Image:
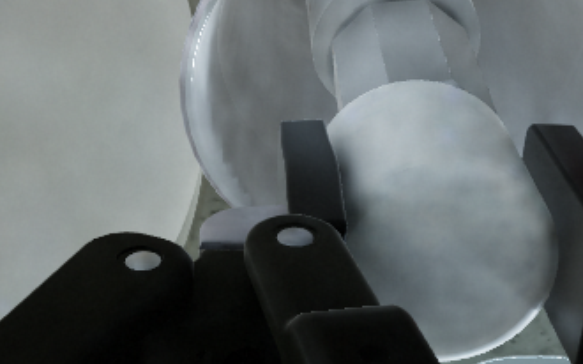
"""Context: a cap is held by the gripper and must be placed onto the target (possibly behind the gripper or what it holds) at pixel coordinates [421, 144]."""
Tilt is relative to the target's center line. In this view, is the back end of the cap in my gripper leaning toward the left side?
No
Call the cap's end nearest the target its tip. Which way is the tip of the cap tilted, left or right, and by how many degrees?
Left, 3 degrees
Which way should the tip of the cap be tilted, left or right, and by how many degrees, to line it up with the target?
Right, 3 degrees
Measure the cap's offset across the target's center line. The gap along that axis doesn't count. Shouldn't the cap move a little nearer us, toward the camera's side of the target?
No
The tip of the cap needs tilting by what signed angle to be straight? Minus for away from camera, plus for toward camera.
+12°
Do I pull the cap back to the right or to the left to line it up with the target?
right
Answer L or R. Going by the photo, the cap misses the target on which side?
L
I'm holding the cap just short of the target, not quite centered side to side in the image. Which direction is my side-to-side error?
Leftward.
